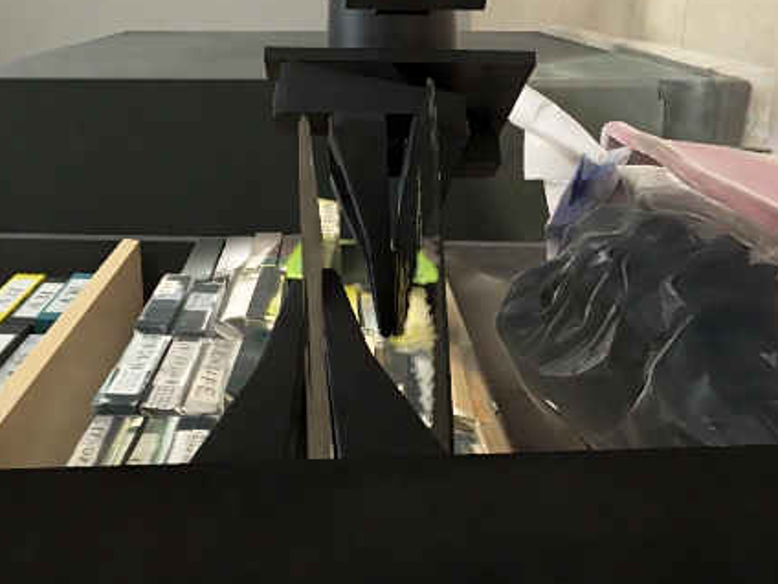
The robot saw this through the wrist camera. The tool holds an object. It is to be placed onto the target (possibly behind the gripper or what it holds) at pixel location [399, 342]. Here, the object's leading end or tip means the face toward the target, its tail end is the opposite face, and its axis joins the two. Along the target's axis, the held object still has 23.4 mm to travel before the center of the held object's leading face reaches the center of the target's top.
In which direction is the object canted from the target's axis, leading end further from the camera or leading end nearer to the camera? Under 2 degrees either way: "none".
none

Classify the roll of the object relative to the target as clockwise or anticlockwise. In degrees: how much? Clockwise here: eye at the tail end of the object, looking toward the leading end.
Clockwise, 13 degrees

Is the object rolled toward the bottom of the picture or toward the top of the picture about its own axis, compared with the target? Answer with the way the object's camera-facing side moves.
Down

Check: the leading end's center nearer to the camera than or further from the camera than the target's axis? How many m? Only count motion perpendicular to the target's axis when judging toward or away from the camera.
Can't tell exactly from this view: probably between 0.0070 m further and 0.0350 m further. I'd look again from closer, or from another side.

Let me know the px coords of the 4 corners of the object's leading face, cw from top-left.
(310, 118), (324, 237), (332, 433), (328, 569)

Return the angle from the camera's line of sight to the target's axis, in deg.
85 degrees

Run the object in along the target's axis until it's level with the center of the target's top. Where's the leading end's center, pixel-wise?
(396, 331)
